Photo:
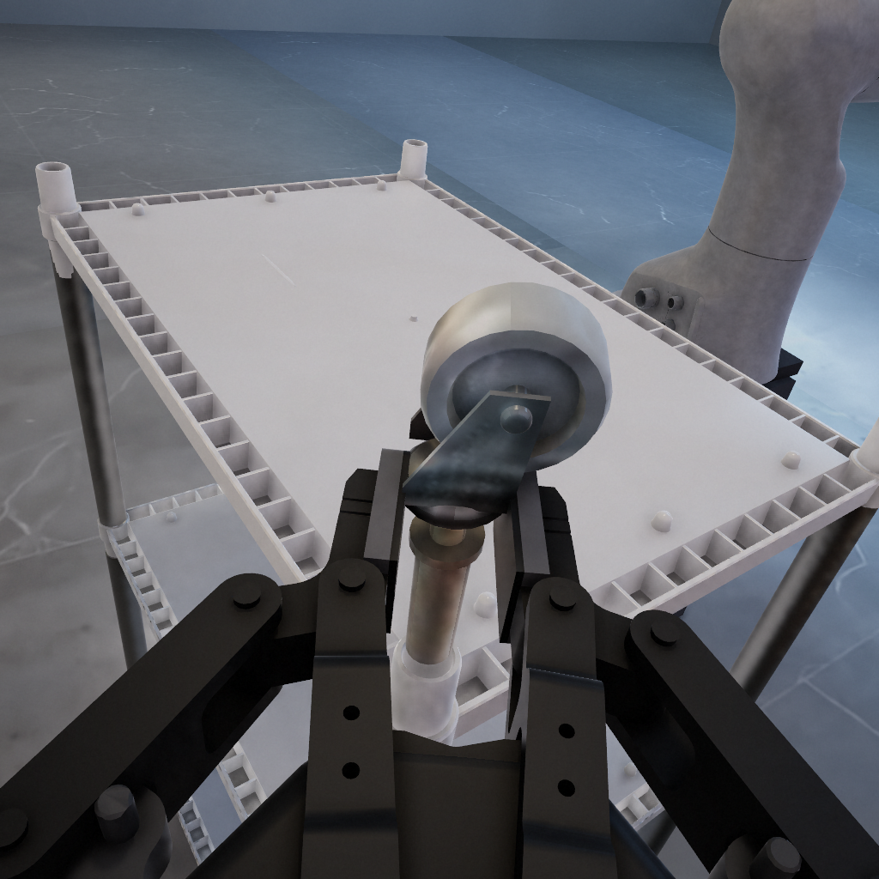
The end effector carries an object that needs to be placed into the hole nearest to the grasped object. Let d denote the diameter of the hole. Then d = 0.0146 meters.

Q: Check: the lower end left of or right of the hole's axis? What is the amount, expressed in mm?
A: 0.2 mm left
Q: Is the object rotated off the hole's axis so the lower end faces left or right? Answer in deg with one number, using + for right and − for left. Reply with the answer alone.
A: -1
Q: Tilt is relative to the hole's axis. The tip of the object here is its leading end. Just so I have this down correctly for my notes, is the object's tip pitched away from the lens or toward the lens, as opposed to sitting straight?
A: Away
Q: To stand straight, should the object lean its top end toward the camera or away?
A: away
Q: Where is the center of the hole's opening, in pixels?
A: (428, 655)
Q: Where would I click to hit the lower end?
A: (428, 649)
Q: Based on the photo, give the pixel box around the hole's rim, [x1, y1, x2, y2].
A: [402, 633, 453, 677]
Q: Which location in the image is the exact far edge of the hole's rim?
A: (432, 634)
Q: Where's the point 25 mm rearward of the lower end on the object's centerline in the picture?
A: (440, 598)
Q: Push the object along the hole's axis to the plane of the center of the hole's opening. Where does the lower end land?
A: (427, 653)
